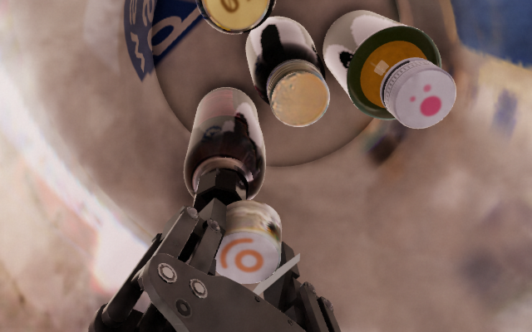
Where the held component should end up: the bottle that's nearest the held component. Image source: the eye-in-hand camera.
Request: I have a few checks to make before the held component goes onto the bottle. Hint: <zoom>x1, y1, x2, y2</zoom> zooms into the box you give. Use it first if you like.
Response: <zoom>120, 90, 320, 290</zoom>
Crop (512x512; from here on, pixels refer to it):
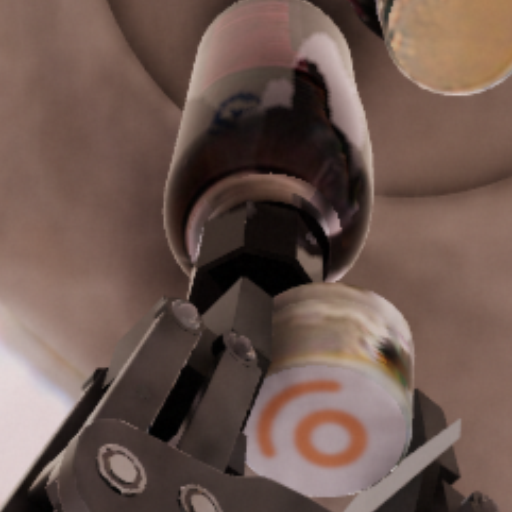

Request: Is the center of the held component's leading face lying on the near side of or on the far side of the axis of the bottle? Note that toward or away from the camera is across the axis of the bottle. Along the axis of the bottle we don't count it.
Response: Far side

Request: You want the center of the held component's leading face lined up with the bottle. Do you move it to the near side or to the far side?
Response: Near side

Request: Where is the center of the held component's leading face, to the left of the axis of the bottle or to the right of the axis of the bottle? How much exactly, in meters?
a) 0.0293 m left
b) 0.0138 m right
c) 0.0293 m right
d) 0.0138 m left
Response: b

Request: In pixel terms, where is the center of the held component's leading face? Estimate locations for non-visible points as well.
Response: (327, 354)

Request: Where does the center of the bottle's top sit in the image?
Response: (254, 304)

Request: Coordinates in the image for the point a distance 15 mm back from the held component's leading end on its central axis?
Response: (323, 408)

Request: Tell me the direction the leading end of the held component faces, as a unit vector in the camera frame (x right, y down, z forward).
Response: [0.00, -0.46, 0.89]

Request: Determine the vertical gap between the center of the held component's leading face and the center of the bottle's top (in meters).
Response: 0.0125

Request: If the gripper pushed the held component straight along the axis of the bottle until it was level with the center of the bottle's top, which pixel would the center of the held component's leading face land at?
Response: (326, 314)

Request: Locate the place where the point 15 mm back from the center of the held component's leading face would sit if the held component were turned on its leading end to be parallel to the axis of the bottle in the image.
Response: (328, 410)
